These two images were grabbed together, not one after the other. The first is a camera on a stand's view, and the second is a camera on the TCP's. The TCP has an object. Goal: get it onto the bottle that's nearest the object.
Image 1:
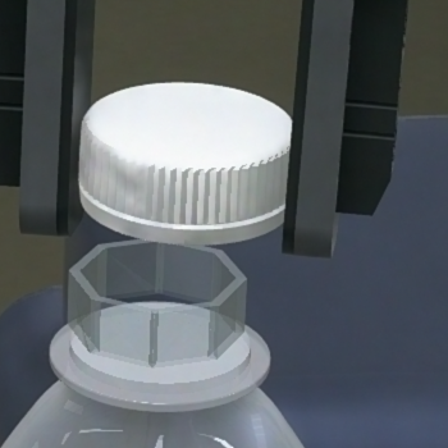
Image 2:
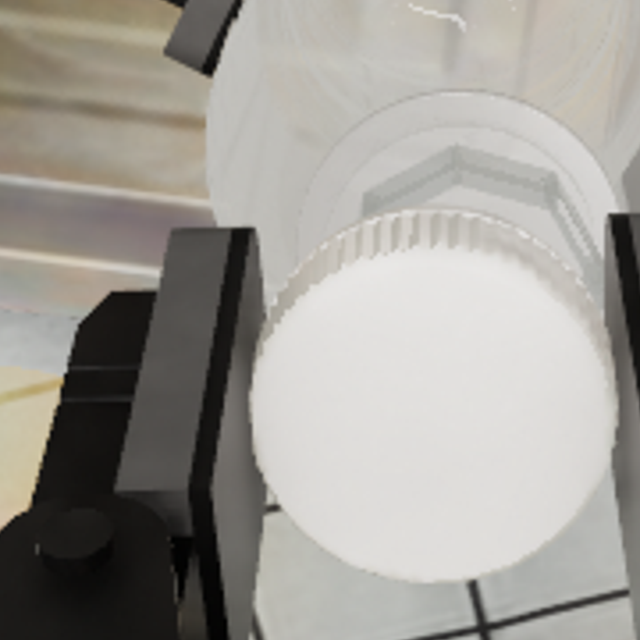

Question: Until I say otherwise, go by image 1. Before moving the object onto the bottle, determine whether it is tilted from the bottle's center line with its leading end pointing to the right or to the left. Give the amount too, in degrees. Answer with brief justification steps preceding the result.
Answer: Leading end at (185, 201)
10 mm back along its center line: (189, 134)
If it were straight, that would be at (188, 134)
The difference has a component of 0.7 px to the right
At about 7.37 px/mm, that's 0.7 / 7.37 = 0.1 mm
Its rear end leans asin(0.1 / 10) = 1° that way, so its leading end points to the left
Answer: 1 degree left
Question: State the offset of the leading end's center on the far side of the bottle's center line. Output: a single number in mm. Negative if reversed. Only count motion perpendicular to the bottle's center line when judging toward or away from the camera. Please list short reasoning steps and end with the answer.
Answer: Image 1: leading end at (185, 201), bottle at (157, 274)
Image 2: leading end at (434, 367), bottle at (471, 300)
Let g be the gap along the axis, d the offset away from image 1's camera, and s the offset to the right in image 1
s ≈ 3.6 mm
In image 1 it looks 10.1 mm out along the axis: 0.9 g + 0.44 d = 10.1
In image 2 it looks 5.5 mm out along the axis: 0.33 g + 0.94 d + 0.08 s = 5.5
Solving: g = 10.3 mm, d = 1.9 mm
Answer: 1.9
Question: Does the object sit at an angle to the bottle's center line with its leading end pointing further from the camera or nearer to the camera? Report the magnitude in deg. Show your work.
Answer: Leading end at (185, 201)
10 mm back along its center line: (189, 134)
If it were straight, that would be at (188, 134)
The difference has a component of 0.5 px further from the camera
At about 2.97 px/mm, that's 0.5 / 2.97 = 0.2 mm
Its rear end leans asin(0.2 / 10) = 1° that way, so its leading end points nearer to the camera
Answer: 1 degree nearer
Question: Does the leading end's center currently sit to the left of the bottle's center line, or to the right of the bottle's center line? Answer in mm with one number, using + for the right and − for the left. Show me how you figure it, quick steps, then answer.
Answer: Leading end at (185, 201), bottle at (157, 274)
Gap along the axis ≈ 10.3 mm
Pushed straight on, it lands at (183, 269)
Its miss has a component of 25.7 px to the right
Scale that way ≈ 7.24 px/mm
Offset = 25.7 / 7.24 = 3.5 mm
Answer: 3.5
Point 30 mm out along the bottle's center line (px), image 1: (164, 73)
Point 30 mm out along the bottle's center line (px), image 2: (477, 432)
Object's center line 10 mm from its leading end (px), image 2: (432, 414)
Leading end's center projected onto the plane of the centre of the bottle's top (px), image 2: (434, 325)
